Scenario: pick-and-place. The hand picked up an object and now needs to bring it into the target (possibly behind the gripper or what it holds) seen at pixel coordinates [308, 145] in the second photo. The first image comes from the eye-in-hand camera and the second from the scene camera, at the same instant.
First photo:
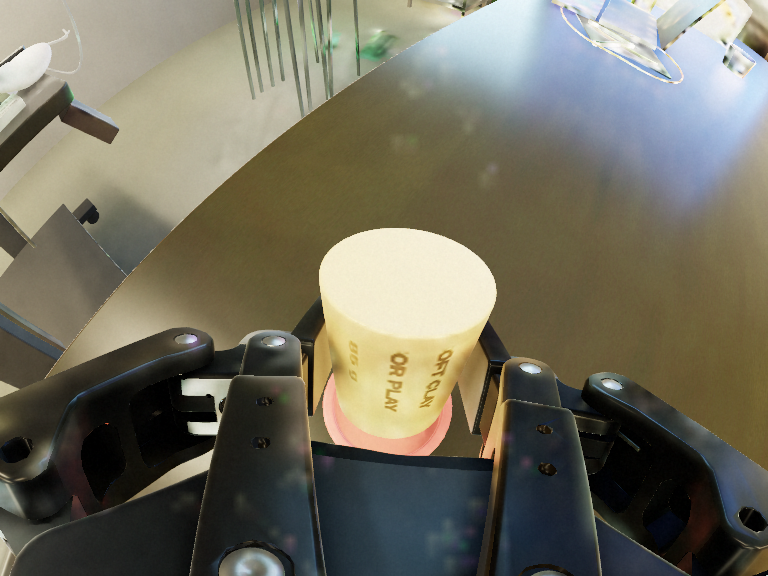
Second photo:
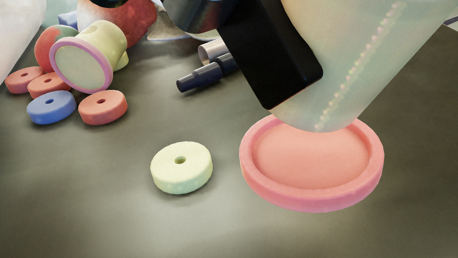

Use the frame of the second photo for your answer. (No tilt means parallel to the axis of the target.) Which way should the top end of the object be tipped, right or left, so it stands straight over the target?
It should be tipped left.

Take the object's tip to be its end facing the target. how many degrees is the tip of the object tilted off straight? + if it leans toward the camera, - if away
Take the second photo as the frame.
-16°
